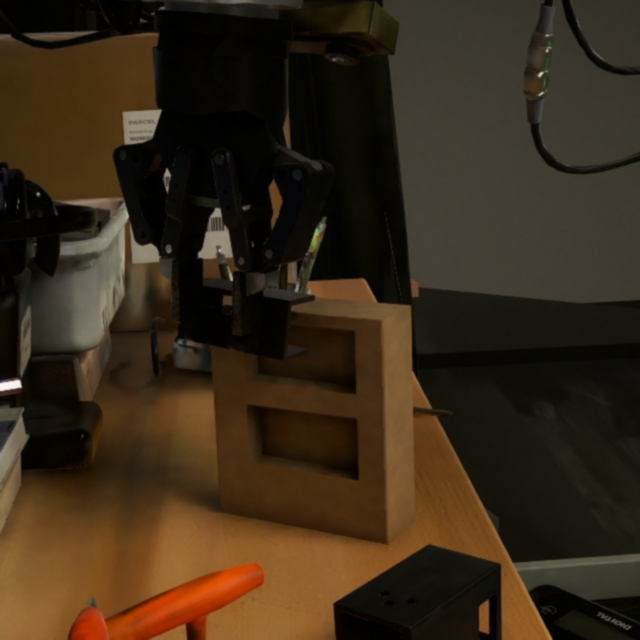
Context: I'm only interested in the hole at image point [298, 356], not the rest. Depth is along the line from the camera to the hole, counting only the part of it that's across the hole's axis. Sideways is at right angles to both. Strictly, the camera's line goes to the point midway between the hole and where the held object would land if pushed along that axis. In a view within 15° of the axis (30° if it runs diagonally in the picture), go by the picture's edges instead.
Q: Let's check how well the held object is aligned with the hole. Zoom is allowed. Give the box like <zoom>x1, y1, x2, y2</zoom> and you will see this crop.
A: <zoom>90, 160, 400, 470</zoom>
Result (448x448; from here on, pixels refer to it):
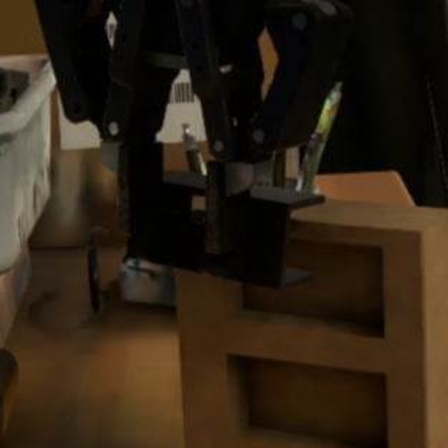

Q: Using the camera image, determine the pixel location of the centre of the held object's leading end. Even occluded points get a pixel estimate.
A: (244,223)

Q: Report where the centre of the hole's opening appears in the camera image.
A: (300,283)

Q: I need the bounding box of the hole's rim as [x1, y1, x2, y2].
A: [219, 230, 385, 339]

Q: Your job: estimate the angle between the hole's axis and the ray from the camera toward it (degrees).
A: 34°

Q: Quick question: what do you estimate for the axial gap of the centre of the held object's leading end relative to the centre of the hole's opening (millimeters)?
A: 4.5 mm

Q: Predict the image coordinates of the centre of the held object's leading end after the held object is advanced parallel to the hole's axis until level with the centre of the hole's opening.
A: (249,220)

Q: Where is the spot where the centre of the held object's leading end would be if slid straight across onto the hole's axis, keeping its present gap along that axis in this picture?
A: (295,286)

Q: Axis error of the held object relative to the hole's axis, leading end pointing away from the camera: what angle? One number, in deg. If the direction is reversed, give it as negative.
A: 4

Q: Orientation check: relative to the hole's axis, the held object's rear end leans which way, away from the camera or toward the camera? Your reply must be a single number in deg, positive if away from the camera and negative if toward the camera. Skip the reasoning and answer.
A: -4

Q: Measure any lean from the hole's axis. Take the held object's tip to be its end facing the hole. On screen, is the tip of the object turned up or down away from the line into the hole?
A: down

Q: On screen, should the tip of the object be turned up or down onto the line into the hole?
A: up

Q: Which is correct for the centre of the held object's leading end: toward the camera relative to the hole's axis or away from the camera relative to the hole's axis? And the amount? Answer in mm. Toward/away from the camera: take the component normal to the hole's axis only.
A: away, 10.8 mm

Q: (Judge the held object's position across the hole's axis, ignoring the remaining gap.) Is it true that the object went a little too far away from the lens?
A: Yes

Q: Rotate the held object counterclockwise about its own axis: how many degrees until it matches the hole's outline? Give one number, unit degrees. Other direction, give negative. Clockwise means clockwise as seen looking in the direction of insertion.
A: 5

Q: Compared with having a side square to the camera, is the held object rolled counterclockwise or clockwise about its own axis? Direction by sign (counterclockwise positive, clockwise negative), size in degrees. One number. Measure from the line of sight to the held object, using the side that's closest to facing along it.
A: -18
